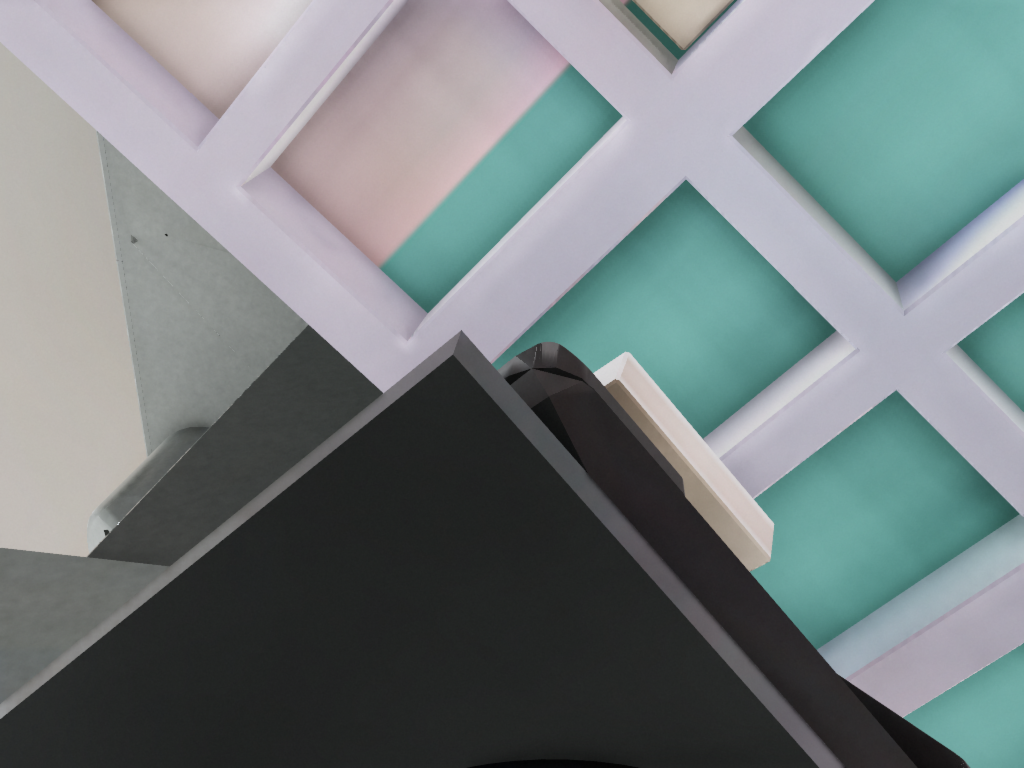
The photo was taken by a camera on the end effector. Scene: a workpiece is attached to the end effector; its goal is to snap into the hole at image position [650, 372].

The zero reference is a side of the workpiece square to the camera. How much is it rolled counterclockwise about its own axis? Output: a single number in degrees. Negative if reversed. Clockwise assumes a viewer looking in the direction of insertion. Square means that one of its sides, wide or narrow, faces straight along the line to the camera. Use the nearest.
-33

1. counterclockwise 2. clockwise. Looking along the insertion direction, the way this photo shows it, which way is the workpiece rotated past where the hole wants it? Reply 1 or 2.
2

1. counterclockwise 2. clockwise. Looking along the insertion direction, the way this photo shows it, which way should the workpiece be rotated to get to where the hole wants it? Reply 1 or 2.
1

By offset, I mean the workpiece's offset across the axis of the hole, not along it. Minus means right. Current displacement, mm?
5.7 mm

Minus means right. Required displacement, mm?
-5.7 mm

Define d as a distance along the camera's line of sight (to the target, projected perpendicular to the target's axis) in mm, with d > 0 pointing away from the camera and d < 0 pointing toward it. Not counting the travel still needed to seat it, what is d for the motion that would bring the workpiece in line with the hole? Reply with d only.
-18.7

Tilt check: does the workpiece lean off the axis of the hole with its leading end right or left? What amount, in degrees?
2° right

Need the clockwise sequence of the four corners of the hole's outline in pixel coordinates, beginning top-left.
[459, 392], [685, 178], [858, 350], [619, 539]

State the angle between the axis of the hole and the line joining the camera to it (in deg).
24

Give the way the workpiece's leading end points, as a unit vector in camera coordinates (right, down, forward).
[0.25, -0.46, 0.86]

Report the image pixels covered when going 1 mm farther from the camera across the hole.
5.2

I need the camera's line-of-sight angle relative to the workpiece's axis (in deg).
36

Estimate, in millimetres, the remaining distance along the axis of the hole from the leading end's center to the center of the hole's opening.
21.2 mm

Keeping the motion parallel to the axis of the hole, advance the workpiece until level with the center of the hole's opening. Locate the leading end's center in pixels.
[594, 454]

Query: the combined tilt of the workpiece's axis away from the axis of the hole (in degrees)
4
